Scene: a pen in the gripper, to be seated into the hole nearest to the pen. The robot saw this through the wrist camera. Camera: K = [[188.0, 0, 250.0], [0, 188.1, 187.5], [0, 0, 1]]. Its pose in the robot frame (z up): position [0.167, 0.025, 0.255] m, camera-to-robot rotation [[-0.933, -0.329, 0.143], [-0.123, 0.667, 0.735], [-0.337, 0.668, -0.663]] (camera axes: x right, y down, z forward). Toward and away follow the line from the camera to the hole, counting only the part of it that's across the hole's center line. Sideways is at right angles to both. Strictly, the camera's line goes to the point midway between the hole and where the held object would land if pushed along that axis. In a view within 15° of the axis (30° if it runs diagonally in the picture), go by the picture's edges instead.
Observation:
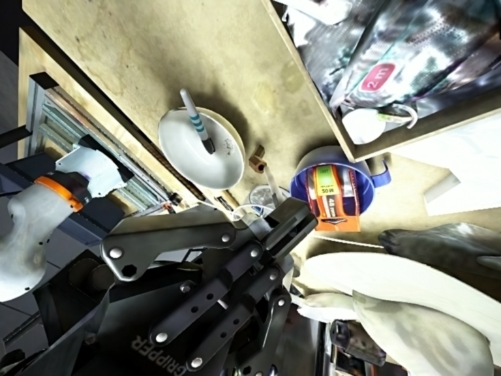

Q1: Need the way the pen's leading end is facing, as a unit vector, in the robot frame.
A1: [0.28, 0.44, -0.85]
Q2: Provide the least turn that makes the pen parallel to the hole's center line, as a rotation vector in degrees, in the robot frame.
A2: [-2, -17, -9]
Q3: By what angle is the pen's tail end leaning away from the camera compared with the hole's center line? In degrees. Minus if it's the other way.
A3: -18
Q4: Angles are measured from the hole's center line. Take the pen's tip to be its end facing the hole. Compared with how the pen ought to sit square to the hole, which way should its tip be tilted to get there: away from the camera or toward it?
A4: Toward it
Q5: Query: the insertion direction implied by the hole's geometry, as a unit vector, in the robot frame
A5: [0.59, 0.35, -0.73]
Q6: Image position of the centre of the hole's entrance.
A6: (261, 167)
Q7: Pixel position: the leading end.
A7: (266, 169)
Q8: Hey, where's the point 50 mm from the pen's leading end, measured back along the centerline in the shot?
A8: (271, 181)
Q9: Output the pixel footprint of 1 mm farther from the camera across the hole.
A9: 0.6
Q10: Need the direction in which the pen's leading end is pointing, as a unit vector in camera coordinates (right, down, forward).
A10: [-0.03, -0.37, 0.93]
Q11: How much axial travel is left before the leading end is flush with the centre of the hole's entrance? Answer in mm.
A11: Unclear from this far: about 0 to 23 mm. A closer look would settle it.
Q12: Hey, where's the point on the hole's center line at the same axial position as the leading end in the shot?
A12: (265, 171)
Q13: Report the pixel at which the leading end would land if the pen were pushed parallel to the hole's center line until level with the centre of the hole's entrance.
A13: (262, 165)
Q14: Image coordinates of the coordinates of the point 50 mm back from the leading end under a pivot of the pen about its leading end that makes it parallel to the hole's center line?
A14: (285, 185)
